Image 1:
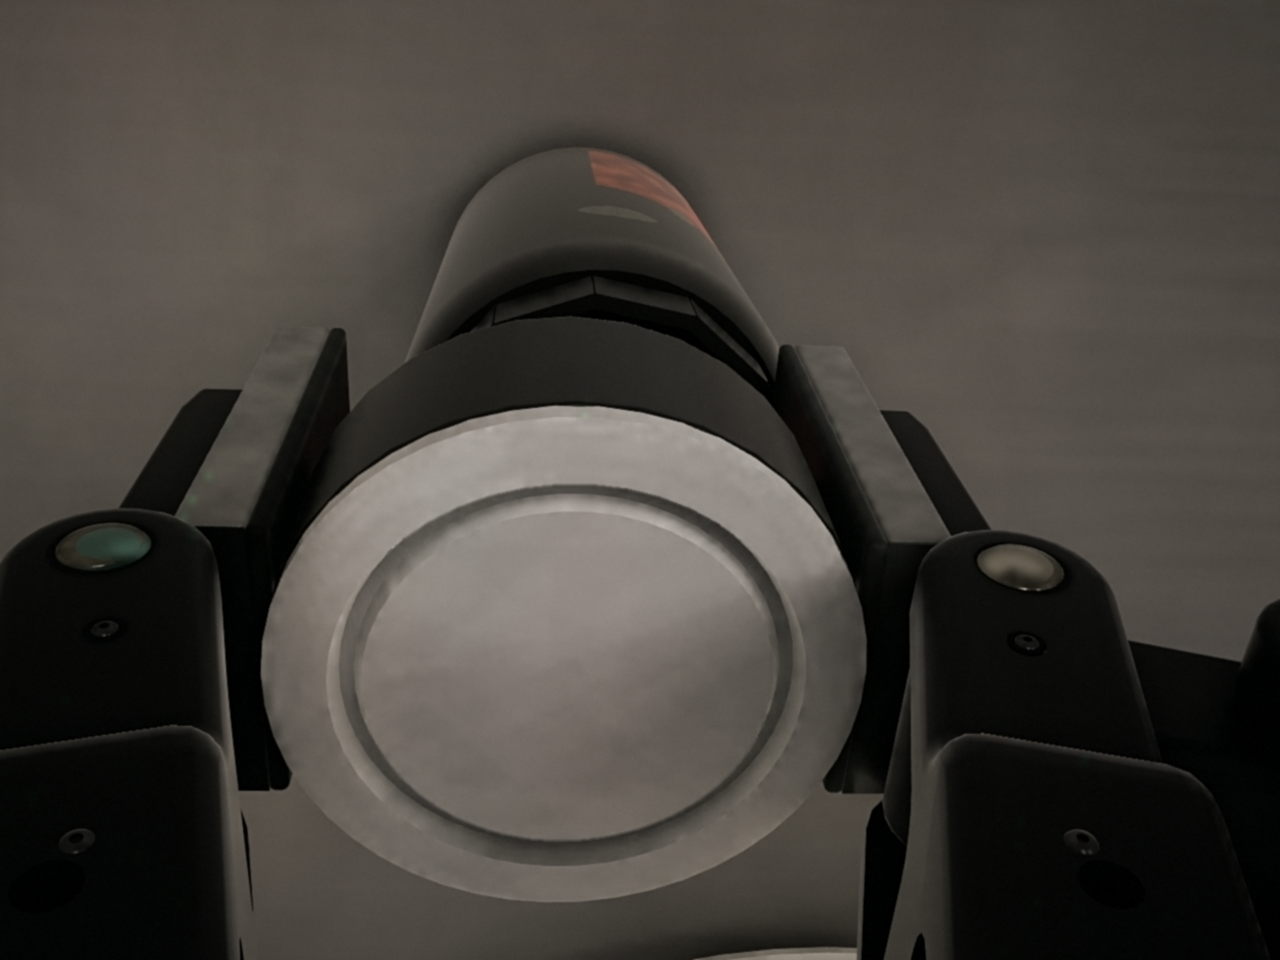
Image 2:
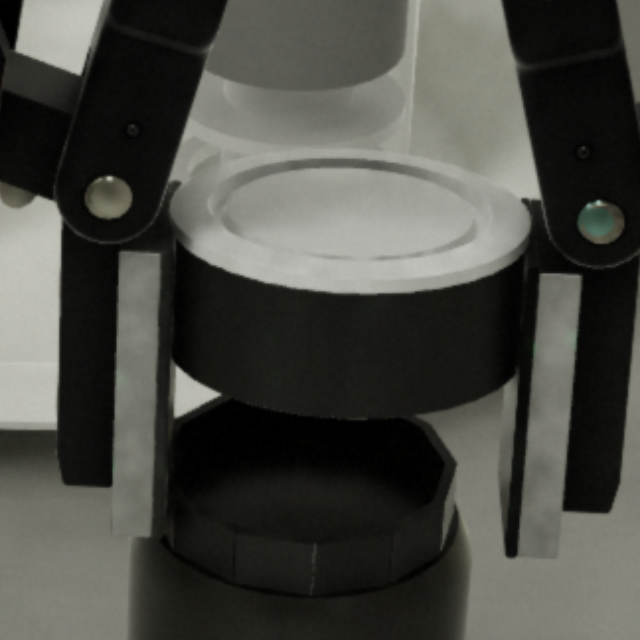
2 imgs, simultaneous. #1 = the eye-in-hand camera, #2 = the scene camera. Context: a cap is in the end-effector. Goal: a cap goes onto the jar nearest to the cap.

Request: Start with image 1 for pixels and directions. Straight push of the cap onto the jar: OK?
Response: Not yet. Tilt the cap's tail end 6 degrees towards the camera, pivoting on its leading end. Move the cap 3.5 mm right. Then push it straight on.
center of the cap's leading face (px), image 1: [564, 558]
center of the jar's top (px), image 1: [601, 484]
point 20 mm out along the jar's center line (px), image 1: [611, 583]
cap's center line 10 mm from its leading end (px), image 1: [567, 632]
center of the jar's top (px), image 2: [305, 461]
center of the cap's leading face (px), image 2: [343, 345]
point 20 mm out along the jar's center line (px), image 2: [314, 312]
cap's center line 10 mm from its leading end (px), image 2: [347, 264]
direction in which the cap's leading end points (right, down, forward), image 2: [-0.03, 0.93, 0.38]
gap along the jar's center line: 15.9 mm
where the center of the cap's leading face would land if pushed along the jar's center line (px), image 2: [335, 463]
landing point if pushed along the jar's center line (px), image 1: [562, 483]
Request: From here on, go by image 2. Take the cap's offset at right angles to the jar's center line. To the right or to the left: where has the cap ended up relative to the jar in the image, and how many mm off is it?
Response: To the right, 3.6 mm
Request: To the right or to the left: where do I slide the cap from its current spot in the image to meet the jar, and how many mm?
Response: To the left, 3.6 mm
